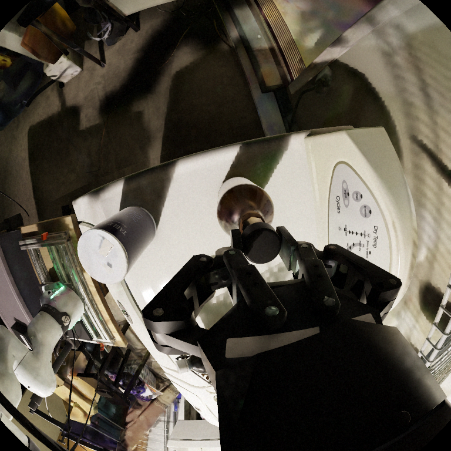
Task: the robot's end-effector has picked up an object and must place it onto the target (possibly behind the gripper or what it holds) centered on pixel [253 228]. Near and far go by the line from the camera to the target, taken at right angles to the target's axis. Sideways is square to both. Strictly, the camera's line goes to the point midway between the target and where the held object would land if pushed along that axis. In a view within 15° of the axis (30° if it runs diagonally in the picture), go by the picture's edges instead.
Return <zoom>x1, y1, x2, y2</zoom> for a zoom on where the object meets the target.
<zoom>200, 180, 300, 280</zoom>
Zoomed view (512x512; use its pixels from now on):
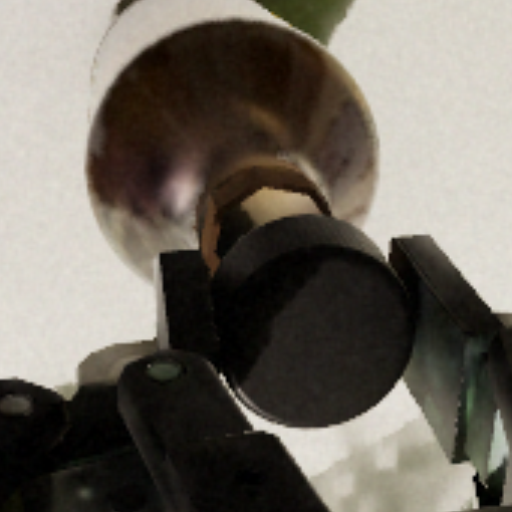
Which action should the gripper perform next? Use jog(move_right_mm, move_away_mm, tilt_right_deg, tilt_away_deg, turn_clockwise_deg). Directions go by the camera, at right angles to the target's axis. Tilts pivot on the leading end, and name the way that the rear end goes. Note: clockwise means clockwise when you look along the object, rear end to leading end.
jog(0.0, -2.5, 0, -1, 0)
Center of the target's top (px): (274, 246)
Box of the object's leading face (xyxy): [206, 213, 394, 389]
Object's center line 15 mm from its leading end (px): (319, 344)
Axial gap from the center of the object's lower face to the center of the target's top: 22.5 mm
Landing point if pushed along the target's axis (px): (279, 258)
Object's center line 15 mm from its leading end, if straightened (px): (319, 341)
